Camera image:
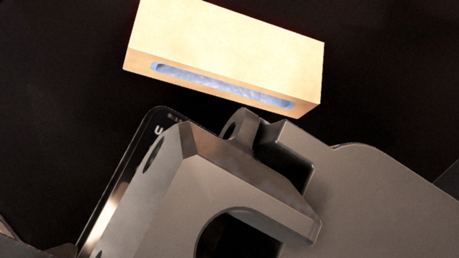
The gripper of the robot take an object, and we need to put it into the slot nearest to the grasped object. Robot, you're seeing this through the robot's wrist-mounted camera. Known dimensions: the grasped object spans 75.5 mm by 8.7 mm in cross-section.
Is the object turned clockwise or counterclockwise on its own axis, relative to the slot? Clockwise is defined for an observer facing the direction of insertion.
clockwise
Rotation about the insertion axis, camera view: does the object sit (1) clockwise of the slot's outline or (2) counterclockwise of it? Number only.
1
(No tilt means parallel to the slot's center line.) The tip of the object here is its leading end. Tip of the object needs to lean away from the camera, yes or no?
No
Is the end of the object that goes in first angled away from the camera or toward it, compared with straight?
away
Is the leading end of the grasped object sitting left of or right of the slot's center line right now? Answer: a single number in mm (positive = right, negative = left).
0.0
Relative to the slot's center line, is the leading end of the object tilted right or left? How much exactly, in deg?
right, 11°
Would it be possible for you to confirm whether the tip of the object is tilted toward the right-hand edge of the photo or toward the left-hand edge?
It is tilted toward the right-hand edge.
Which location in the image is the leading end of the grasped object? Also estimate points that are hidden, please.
[217, 138]
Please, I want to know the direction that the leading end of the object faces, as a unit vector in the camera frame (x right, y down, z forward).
[0.31, -0.80, 0.52]
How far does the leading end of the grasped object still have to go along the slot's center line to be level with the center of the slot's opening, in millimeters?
30.0 mm
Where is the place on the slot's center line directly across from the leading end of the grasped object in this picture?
[217, 138]
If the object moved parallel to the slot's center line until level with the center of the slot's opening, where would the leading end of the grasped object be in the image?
[225, 87]
